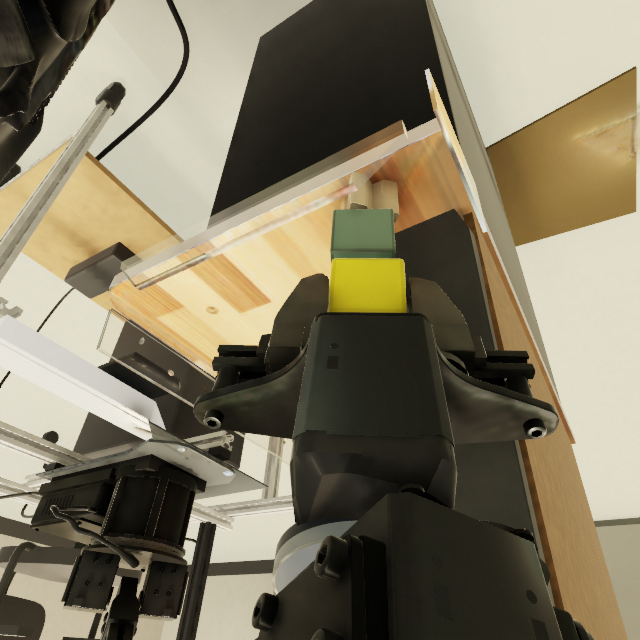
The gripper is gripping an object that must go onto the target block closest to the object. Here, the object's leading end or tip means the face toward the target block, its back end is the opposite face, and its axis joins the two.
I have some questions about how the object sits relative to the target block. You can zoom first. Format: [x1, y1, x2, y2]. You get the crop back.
[280, 190, 440, 350]
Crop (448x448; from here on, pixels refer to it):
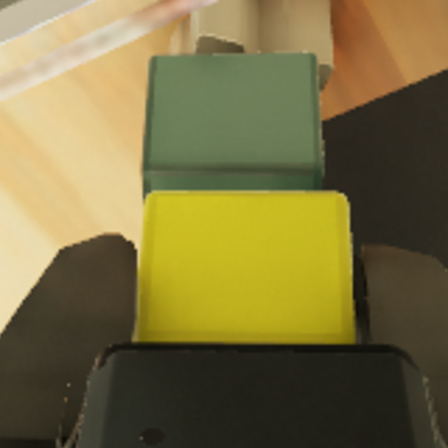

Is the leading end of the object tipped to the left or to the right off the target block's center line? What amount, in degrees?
1° right

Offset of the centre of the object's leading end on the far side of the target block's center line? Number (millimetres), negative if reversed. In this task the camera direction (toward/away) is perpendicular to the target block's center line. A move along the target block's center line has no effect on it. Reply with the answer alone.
+0.8

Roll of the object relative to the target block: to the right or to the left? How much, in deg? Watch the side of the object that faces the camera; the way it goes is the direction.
1° right

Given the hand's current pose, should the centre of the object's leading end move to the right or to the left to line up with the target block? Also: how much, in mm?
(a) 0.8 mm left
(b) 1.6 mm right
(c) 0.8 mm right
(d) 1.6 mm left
d

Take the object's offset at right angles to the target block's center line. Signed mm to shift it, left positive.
1.6 mm

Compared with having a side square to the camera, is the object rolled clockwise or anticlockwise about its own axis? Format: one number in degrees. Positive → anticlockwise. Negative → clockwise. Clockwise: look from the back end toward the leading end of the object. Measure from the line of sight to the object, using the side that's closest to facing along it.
-1
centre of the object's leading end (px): (241, 323)
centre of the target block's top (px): (231, 235)
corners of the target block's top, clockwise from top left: (138, 170), (325, 168), (314, 294), (147, 293)
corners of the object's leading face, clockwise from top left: (145, 184), (348, 186), (318, 435), (156, 431)
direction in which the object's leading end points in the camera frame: [0.07, -0.79, 0.62]
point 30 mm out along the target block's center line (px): (230, 378)
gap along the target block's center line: 18.5 mm
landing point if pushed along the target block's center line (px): (241, 238)
